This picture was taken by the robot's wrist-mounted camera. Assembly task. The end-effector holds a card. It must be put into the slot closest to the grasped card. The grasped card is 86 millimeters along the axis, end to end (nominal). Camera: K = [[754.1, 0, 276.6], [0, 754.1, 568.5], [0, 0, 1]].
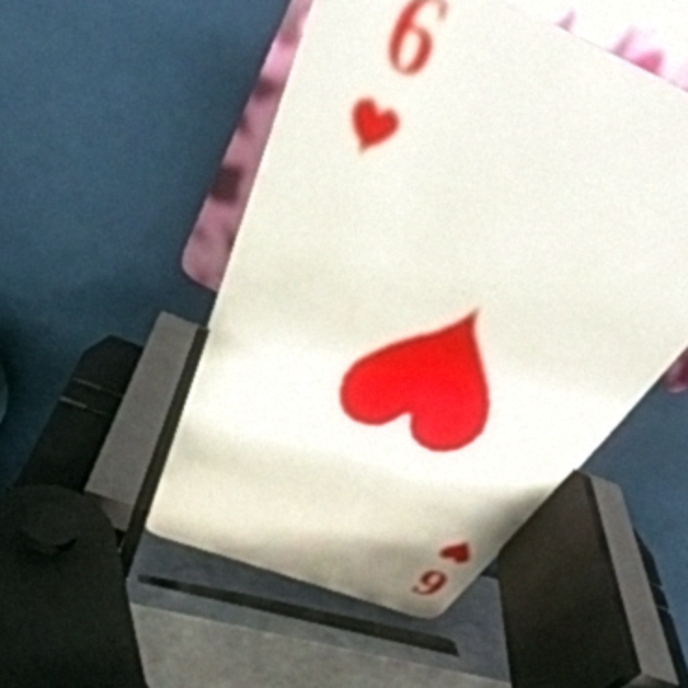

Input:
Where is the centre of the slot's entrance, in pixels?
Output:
(300, 612)
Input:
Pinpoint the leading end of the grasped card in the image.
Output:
(293, 577)
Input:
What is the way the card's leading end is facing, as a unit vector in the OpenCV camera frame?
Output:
[-0.34, 0.60, 0.73]
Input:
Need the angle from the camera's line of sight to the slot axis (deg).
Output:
56
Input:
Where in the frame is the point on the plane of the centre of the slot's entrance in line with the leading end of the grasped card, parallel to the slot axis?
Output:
(284, 605)
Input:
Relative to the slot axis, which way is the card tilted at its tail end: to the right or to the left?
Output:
Right
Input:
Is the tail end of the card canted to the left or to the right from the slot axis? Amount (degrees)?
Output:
9° right
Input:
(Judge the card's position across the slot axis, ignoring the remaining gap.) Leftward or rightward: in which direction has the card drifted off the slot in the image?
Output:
Leftward
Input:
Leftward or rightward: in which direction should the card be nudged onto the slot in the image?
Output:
Rightward
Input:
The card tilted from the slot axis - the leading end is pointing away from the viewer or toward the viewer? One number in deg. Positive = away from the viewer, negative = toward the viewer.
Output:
15
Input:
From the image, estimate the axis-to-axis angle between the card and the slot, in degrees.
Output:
18
